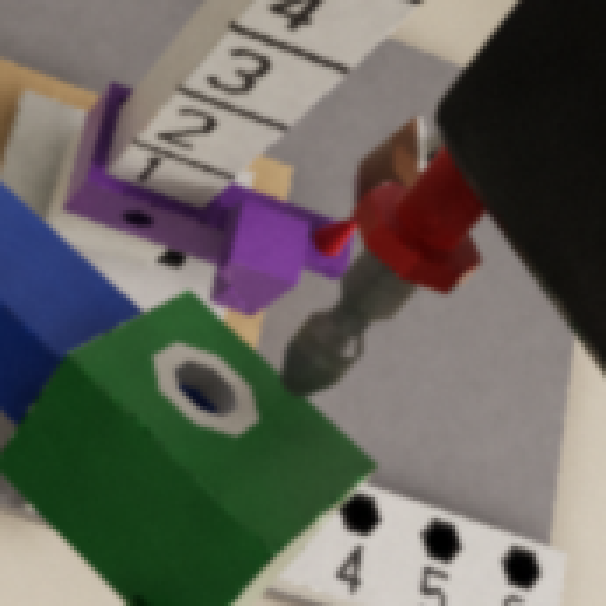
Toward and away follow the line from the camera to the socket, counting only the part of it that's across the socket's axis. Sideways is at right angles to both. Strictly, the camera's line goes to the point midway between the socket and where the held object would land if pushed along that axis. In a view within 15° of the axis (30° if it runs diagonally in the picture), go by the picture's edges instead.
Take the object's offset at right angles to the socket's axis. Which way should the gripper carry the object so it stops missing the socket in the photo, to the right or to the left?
It should carry it to the left.

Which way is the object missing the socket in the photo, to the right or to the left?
It's missing it to the right.

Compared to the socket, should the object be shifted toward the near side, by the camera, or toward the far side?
Toward the near side, 5 mm.

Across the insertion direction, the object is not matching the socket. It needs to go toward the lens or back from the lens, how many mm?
Toward the lens, 5 mm.
